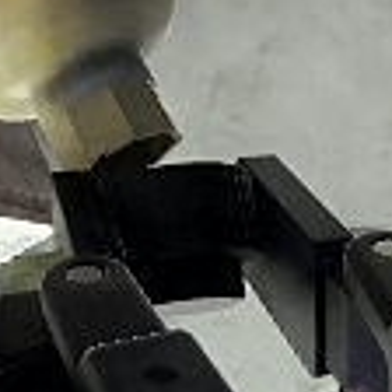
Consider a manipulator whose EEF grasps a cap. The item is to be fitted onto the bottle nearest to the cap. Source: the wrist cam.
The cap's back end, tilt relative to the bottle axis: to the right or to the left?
left
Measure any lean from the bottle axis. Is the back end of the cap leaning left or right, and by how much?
Left, 18°
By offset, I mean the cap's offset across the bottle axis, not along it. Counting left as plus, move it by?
4.1 mm
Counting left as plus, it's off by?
-4.1 mm
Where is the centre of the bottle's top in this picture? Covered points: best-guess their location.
[127, 161]
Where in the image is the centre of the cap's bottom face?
[167, 186]
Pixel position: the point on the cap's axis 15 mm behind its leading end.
[182, 273]
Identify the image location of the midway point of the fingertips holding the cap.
[160, 213]
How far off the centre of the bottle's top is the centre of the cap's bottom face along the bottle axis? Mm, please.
8.0 mm
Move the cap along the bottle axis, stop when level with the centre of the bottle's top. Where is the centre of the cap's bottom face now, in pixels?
[145, 146]
